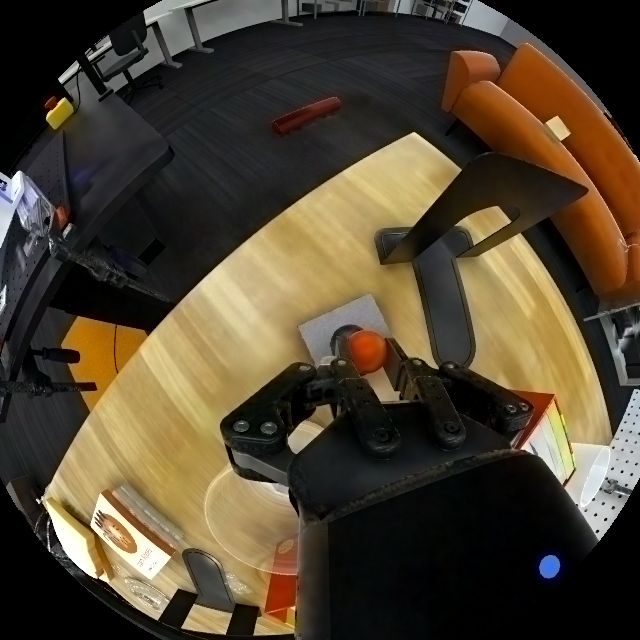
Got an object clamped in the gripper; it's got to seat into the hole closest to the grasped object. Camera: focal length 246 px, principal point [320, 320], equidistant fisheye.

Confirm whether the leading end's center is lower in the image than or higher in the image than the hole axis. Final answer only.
lower

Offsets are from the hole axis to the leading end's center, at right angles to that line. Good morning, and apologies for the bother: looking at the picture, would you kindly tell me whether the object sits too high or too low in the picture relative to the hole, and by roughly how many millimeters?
Too low, by 5 mm

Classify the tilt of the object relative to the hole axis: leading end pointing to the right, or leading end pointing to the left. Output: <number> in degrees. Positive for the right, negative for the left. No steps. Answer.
-1
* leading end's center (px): [363, 351]
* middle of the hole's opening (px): [350, 344]
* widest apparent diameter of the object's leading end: 41 px
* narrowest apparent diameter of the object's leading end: 40 px
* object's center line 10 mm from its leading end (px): [367, 352]
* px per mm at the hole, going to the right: 1.3
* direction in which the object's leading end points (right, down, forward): [-0.05, 0.03, 1.00]

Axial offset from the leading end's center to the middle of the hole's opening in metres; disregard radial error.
Unclear from nearly end-on: probably 0.000 to 0.019 m. A side view would help.
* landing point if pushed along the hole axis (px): [360, 351]
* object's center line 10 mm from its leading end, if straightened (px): [367, 350]
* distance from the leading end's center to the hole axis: 0.009 m
